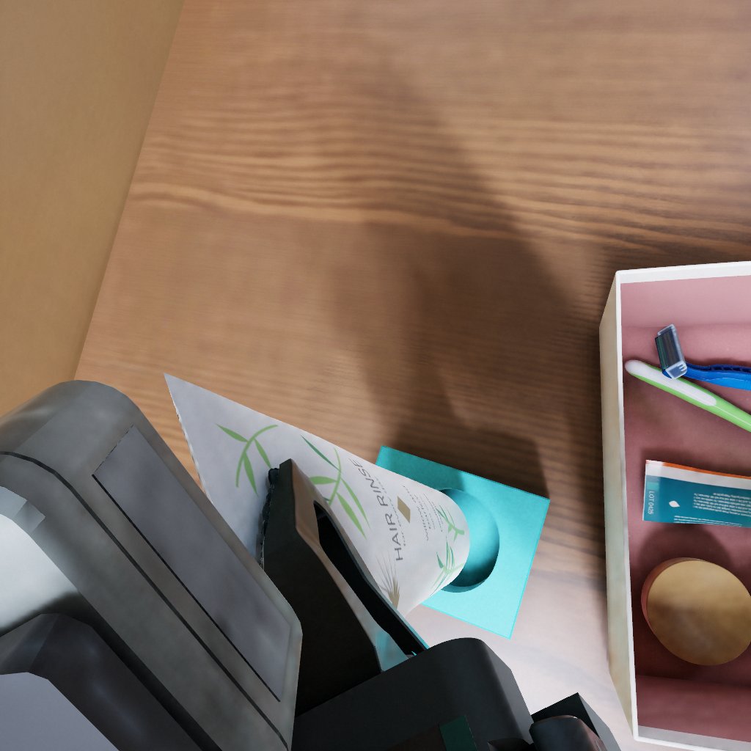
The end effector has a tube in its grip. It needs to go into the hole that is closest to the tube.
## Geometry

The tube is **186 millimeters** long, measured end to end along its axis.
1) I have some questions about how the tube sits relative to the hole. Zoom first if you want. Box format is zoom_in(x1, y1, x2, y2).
zoom_in(320, 440, 550, 670)
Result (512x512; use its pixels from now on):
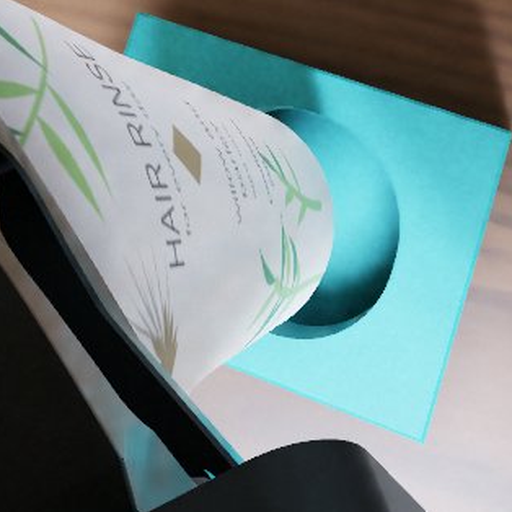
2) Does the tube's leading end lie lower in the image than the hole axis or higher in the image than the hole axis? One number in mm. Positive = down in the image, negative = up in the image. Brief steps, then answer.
Leading end at [223, 219], hole at [289, 220]
Gap along the axis ≈ 20.6 mm
Pushed straight in, it lands at [240, 214]
Its miss has a component of 5.2 px up in the image
Scale that way ≈ 4.48 px/mm
Offset = 5.2 / 4.48 = 1.2 mm
Answer: -1.2
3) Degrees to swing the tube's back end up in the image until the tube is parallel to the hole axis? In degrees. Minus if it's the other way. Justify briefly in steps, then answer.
Leading end at [223, 219]
50 mm back along its center line: [162, 214]
If it were straight, that would be at [171, 234]
The difference has a component of 19.7 px up in the image
At about 5.63 px/mm, that's 19.7 / 5.63 = 3.5 mm
Its back end leans asin(3.5 / 50) = 4° that way, so its leading end points down in the image
Answer: -4
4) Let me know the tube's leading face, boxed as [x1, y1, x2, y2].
[117, 106, 335, 337]
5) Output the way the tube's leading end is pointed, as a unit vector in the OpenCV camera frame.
[0.29, 0.26, 0.92]
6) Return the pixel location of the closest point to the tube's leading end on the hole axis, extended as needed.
[275, 225]
